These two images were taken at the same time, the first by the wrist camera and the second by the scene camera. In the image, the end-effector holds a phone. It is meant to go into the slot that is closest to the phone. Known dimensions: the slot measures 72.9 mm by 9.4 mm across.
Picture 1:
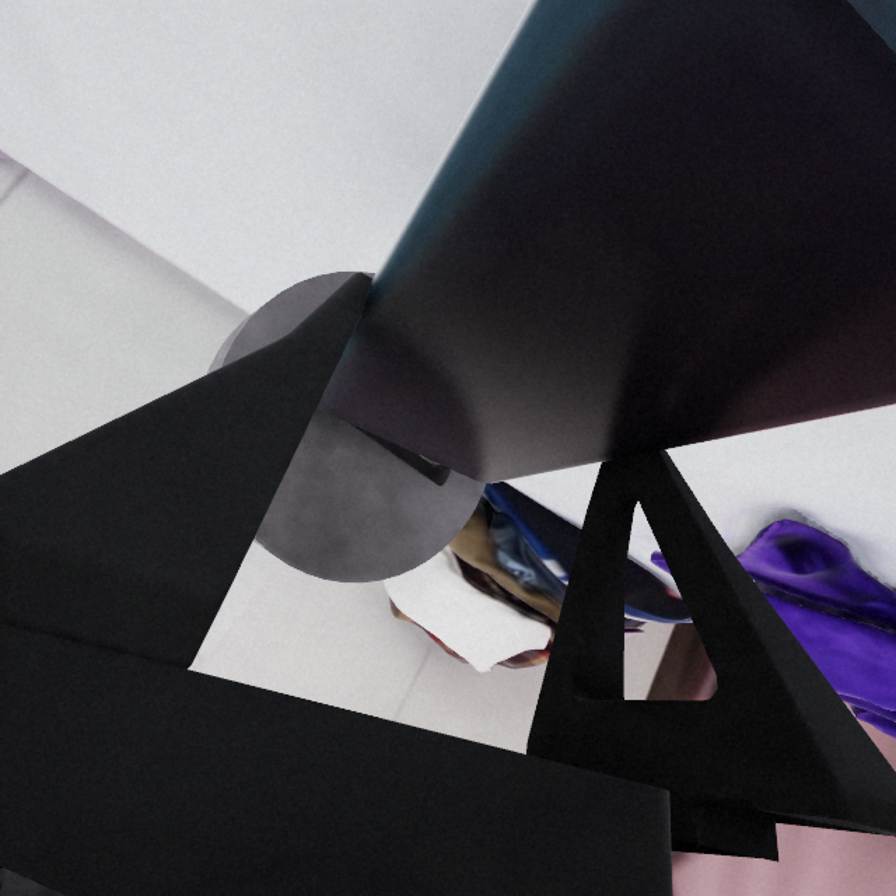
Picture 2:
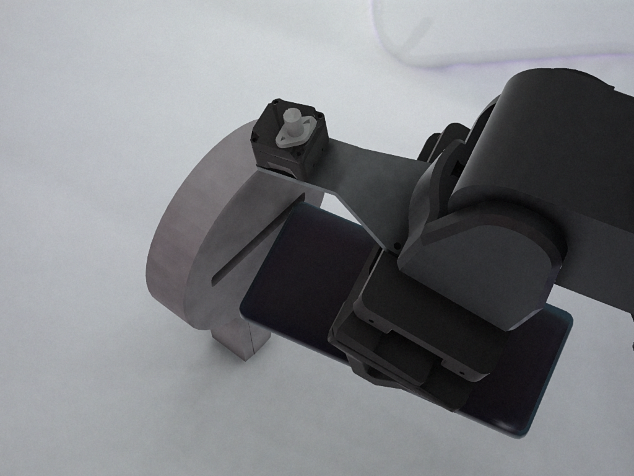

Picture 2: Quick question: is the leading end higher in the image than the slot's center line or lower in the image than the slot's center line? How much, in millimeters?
5.1 mm lower
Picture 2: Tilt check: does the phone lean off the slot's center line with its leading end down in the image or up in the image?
Down
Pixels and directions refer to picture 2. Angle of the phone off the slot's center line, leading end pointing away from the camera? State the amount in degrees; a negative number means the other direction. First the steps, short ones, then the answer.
If it were straight, the phone would be seen about 68° from end-on
It's seen about 78° from end-on
Its back end leans 78 - 68 = 10° farther from the camera, so its leading end points closer to the camera
So: -10
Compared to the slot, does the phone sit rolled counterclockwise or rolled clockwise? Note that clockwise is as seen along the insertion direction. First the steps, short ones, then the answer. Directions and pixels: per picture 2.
Across its leading end, its midline runs from [237, 311] to [295, 203]
Matched to the slot, that would run from [237, 307] to [295, 208]
So it's rolled about 7° counterclockwise
So: Counterclockwise
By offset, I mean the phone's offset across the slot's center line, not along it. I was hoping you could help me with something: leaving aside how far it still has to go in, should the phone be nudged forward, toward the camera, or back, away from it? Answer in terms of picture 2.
back
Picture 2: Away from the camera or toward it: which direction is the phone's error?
Toward the camera.
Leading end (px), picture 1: [404, 437]
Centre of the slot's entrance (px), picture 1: [378, 428]
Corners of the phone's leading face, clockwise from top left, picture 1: [319, 385], [487, 464], [481, 484], [309, 406]
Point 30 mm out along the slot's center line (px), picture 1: [422, 428]
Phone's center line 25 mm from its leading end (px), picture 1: [430, 423]
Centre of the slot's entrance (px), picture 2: [259, 238]
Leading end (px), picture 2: [266, 256]
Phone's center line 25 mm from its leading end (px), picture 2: [311, 275]
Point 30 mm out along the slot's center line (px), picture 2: [304, 270]
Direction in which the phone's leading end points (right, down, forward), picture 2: [-0.91, -0.38, 0.18]
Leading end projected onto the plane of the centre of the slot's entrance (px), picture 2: [251, 245]
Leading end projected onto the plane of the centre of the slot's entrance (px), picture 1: [390, 437]
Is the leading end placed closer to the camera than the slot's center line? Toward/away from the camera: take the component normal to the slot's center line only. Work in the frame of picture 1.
No
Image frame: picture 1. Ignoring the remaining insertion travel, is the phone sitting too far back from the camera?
Yes.
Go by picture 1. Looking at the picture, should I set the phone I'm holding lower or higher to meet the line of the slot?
higher
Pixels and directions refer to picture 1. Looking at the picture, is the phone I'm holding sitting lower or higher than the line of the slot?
lower
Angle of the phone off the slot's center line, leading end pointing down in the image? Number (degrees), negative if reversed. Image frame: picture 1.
+11
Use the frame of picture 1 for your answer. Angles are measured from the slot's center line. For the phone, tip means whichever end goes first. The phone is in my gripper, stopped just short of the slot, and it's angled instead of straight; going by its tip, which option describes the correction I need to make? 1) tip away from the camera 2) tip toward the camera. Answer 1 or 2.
2
